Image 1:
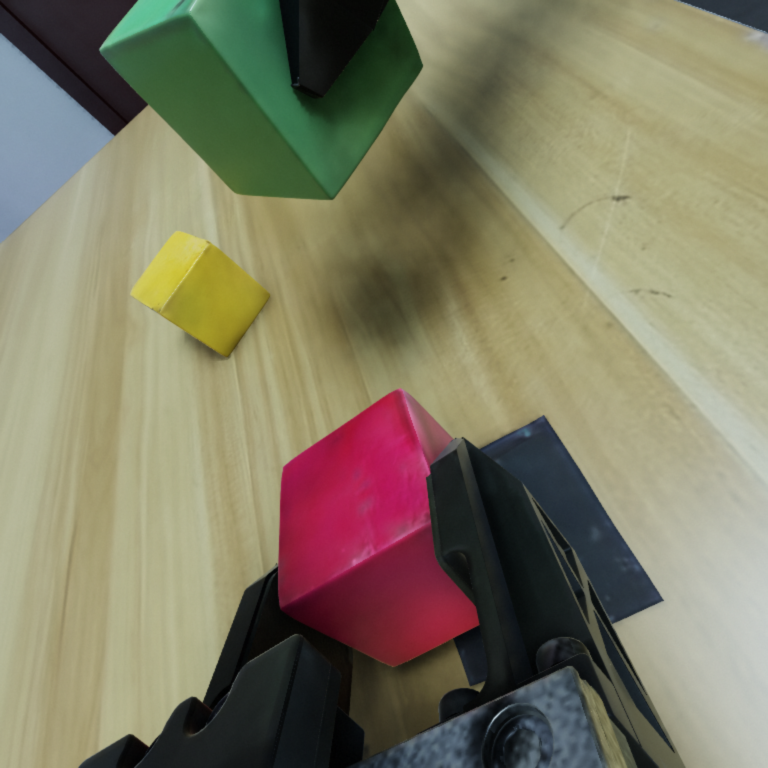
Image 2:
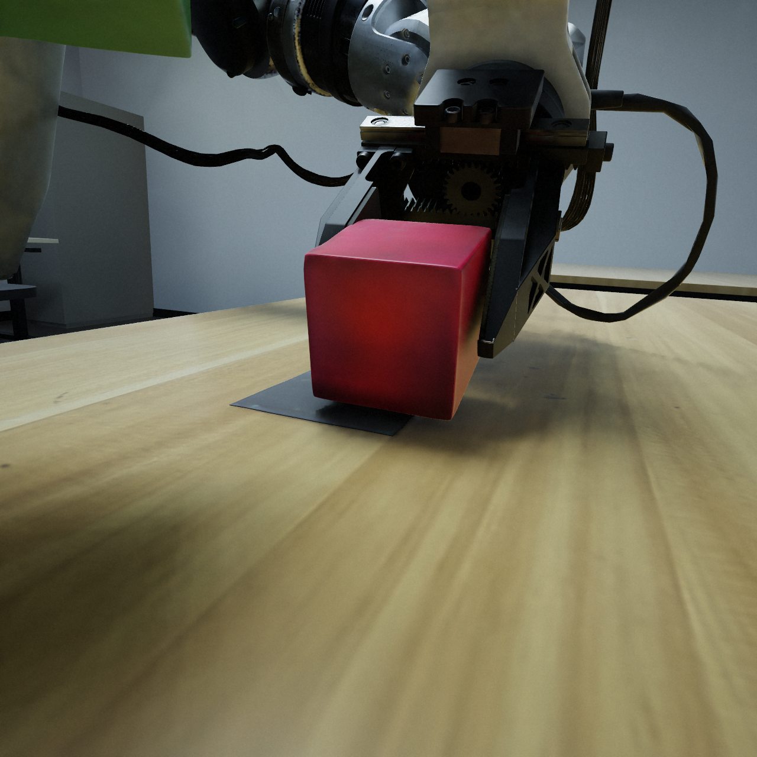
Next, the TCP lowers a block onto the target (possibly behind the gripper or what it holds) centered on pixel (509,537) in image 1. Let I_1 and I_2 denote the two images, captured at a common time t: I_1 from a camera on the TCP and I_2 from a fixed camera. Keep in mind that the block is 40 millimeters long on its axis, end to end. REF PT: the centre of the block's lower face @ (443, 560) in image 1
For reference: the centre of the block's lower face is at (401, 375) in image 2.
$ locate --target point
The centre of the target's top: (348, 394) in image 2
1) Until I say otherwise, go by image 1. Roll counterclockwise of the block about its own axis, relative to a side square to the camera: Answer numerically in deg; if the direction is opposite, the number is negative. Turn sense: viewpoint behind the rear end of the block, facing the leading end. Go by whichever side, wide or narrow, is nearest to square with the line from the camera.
-31.2
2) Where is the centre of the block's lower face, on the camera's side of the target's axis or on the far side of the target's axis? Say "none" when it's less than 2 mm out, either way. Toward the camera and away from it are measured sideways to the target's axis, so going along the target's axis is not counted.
far side
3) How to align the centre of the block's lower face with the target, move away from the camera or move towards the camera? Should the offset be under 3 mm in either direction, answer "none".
towards
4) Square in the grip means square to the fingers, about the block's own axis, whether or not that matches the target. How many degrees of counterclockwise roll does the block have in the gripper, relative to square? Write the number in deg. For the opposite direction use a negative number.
0.0
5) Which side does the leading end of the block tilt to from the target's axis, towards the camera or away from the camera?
towards
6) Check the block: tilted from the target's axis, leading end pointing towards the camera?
yes
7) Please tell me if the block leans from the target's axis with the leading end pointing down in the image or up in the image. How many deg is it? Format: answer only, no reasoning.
8.1 degrees down
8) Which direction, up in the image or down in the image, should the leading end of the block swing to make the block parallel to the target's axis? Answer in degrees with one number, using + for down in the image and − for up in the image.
-8.1
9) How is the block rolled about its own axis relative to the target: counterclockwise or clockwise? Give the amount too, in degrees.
0.6 degrees counterclockwise
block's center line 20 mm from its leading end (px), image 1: (399, 526)
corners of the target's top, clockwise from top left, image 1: (400, 491), (542, 410), (666, 602), (469, 688)
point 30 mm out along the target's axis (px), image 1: (466, 508)
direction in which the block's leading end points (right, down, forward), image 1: [0.58, 0.60, 0.54]
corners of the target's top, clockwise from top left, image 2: (225, 405), (316, 367), (447, 385), (395, 436)
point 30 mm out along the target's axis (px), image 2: (351, 296)
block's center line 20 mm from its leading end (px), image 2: (402, 311)
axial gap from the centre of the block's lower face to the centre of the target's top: 8.2 mm
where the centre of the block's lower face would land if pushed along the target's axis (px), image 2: (400, 402)
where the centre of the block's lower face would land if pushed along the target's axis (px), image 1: (455, 565)
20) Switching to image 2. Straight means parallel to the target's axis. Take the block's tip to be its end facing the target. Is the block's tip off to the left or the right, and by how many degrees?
The right, 3.7°
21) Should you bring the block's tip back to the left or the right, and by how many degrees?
The left, 3.7°
